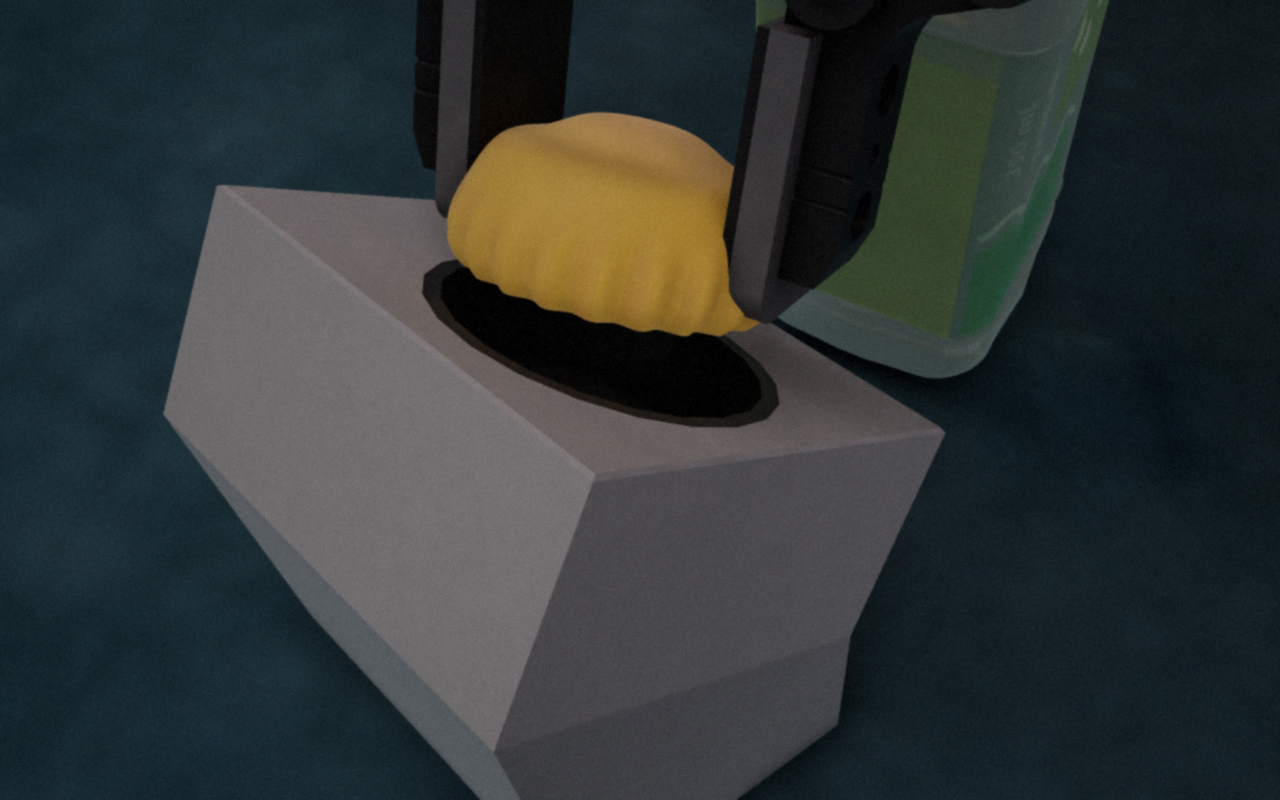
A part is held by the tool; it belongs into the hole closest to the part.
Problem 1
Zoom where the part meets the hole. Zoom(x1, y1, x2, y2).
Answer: zoom(430, 0, 990, 560)
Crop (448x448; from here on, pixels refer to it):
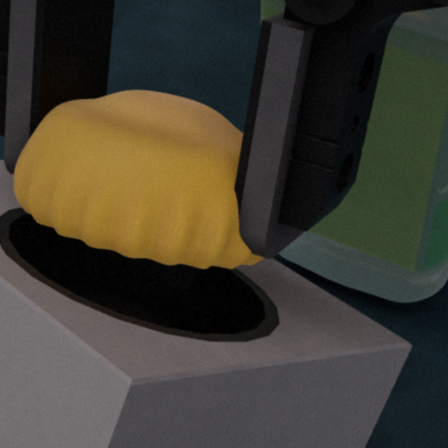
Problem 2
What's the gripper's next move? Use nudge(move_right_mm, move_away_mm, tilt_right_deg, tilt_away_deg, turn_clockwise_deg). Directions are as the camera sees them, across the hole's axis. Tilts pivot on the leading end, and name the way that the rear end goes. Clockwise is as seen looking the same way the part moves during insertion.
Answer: nudge(1.6, 1.4, 7, -3, 0)
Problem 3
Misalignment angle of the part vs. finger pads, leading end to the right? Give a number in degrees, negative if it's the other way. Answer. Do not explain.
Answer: 0
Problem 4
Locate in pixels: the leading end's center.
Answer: (143, 228)
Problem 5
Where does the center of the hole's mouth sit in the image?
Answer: (139, 268)
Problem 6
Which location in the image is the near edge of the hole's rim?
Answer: (123, 314)
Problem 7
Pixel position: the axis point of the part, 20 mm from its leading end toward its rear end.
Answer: (168, 114)
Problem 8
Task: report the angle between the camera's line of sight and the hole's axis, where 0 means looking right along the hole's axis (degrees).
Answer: 71 degrees
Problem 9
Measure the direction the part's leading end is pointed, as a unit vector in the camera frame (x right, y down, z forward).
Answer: [-0.21, 0.93, 0.31]
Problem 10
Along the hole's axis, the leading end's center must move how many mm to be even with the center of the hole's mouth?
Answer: 7.6 mm
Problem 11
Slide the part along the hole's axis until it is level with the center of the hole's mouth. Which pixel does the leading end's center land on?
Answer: (129, 267)
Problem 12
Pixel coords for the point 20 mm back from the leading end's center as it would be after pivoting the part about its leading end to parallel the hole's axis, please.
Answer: (181, 119)
